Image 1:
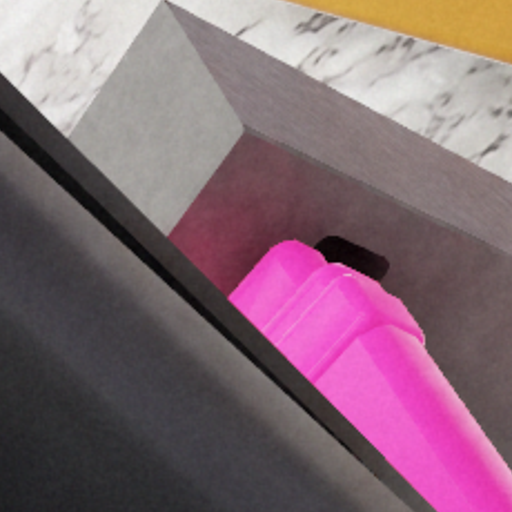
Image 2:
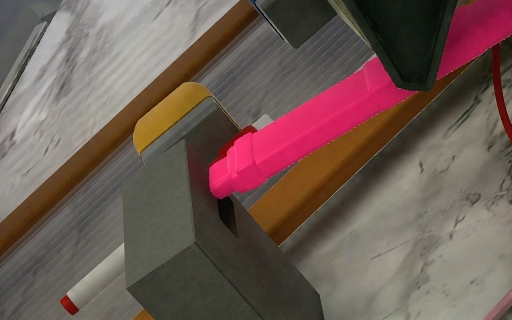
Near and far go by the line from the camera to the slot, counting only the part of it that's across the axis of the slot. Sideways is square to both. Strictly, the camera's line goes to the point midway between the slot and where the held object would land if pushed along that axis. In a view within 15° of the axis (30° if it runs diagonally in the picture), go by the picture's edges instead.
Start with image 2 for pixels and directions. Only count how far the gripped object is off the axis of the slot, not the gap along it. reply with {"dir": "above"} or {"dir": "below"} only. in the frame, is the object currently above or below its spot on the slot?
{"dir": "above"}
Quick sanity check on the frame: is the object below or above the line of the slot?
Above
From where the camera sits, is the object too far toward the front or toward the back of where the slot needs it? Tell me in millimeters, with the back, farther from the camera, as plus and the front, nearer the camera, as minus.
-1 mm
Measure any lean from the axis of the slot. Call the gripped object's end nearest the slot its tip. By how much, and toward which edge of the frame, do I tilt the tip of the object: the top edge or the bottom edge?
4° toward the bottom edge
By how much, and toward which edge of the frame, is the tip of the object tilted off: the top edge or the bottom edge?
4° toward the top edge
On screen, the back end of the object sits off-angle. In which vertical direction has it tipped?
Down
